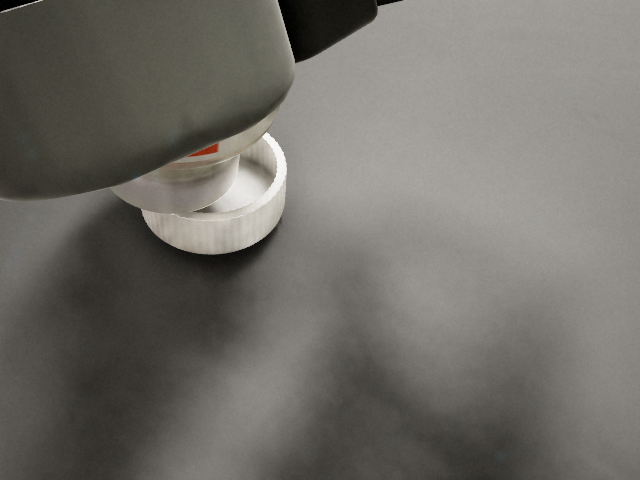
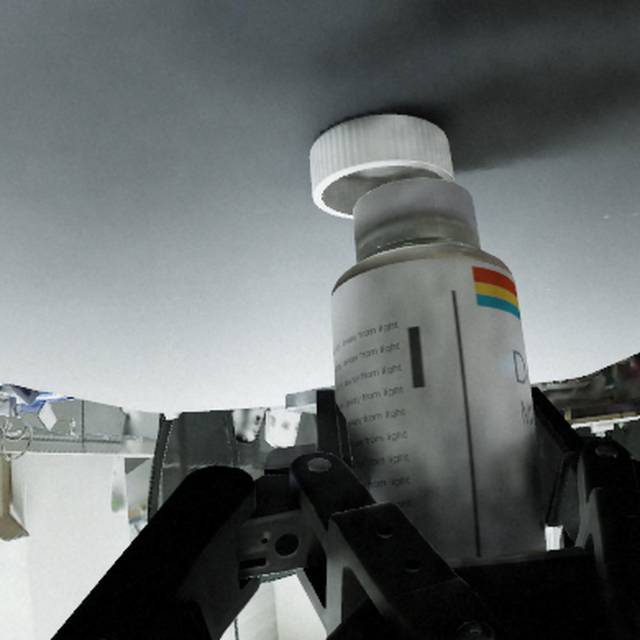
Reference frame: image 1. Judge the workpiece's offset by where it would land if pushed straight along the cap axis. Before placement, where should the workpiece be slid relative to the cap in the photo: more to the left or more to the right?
It should be slid more to the right.

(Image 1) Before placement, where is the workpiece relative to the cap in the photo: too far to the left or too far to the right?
It's too far to the left.

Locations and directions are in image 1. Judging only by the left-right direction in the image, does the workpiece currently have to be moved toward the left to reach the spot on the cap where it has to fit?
No

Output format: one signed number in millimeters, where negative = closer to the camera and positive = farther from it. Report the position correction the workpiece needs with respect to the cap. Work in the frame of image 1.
0.7

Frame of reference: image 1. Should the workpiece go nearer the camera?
No

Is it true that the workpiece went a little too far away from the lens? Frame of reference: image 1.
No

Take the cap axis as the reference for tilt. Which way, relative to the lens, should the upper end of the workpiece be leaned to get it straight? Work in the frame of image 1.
Away from the lens

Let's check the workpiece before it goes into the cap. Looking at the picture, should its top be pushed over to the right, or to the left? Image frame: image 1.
Left
